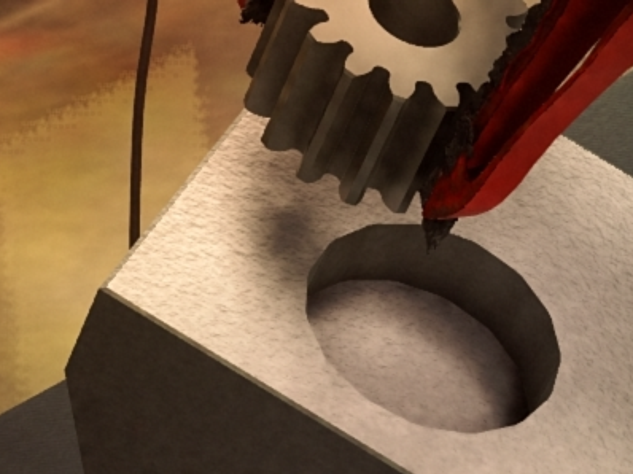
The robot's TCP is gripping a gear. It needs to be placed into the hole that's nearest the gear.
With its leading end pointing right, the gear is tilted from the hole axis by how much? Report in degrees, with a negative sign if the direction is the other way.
0
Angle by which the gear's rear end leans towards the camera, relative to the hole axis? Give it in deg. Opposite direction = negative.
0
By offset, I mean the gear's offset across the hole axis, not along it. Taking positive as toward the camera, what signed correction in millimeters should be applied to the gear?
+10.3 mm
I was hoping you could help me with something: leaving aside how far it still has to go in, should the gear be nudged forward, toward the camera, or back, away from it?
forward
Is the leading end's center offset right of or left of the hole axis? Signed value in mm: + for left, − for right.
+25.7
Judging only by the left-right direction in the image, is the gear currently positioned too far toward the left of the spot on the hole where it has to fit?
Yes
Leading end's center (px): (364, 118)
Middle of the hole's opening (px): (433, 325)
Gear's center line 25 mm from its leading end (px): (414, 12)
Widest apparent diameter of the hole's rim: 270 px
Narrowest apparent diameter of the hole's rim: 188 px
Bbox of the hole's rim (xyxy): [306, 223, 560, 433]
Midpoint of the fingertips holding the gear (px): (355, 111)
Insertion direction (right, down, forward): [-0.33, 0.62, 0.71]
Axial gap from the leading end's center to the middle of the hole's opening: 25.4 mm
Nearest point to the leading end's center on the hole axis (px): (486, 227)
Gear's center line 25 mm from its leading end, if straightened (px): (415, 13)
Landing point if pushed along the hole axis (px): (316, 218)
